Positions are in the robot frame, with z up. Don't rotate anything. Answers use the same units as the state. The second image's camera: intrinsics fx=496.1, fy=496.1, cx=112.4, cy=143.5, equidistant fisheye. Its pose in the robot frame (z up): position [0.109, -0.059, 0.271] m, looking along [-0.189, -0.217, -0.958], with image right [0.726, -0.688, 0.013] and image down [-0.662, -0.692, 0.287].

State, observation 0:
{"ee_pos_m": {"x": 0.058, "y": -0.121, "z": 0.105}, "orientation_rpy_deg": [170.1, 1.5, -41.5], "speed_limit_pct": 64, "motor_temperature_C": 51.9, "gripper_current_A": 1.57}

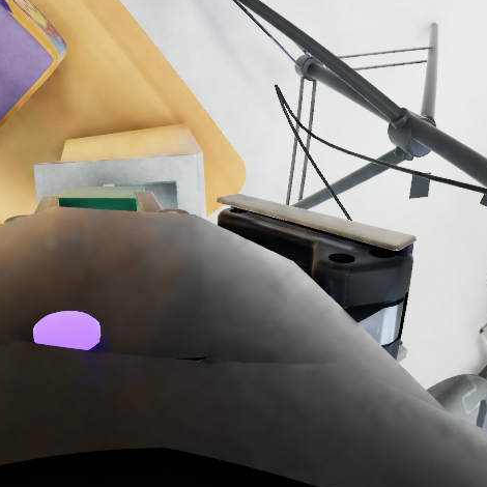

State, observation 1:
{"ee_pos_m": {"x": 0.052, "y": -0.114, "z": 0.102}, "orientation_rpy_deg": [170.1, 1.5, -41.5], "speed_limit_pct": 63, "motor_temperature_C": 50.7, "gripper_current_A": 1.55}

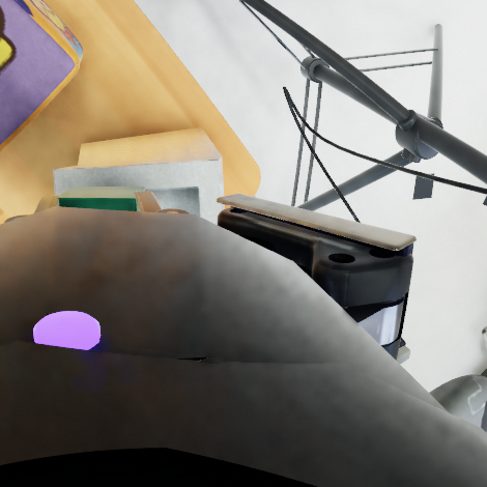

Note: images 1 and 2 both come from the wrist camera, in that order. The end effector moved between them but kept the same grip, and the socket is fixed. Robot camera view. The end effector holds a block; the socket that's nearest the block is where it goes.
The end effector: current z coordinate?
0.102 m
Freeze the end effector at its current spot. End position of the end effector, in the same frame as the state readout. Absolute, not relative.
{"x": 0.052, "y": -0.114, "z": 0.102}
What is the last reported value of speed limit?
63%
